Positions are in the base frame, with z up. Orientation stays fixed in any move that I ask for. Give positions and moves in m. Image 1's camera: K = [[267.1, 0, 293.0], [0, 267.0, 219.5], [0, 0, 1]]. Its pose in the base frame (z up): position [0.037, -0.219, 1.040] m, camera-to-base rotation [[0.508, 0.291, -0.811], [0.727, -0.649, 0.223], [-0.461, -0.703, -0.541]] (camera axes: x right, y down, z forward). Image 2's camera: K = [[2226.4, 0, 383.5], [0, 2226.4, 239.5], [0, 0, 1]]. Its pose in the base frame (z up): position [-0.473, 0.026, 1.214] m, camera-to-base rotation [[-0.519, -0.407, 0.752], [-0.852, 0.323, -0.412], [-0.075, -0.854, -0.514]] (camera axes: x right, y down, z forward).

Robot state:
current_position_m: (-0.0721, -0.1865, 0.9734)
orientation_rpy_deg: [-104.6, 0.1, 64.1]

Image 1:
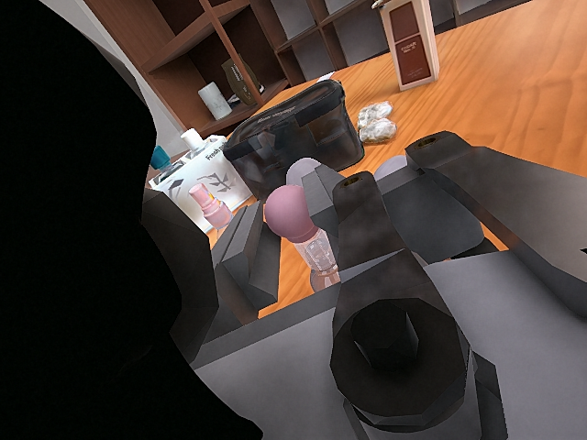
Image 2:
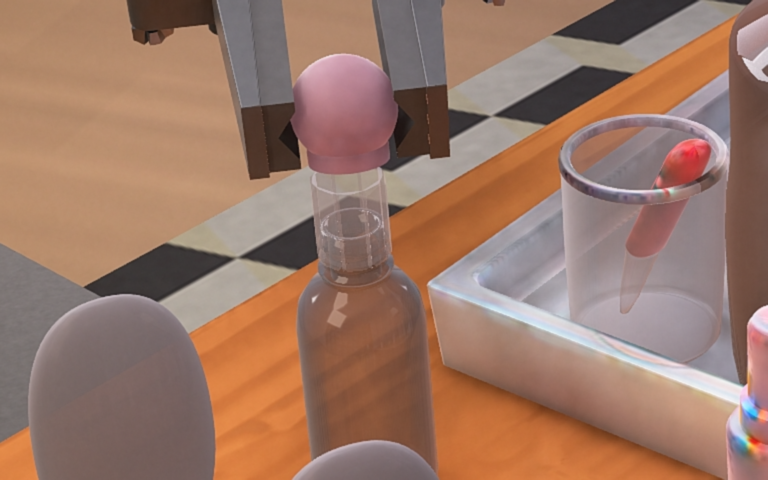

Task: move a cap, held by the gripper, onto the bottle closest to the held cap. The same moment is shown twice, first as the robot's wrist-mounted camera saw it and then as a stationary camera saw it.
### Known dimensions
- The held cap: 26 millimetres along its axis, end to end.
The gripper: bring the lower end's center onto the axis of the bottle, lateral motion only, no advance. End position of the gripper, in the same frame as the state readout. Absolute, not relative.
(-0.0718, -0.1858, 0.9734)
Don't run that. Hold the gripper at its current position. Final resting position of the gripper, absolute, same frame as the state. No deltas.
(-0.0721, -0.1865, 0.9734)
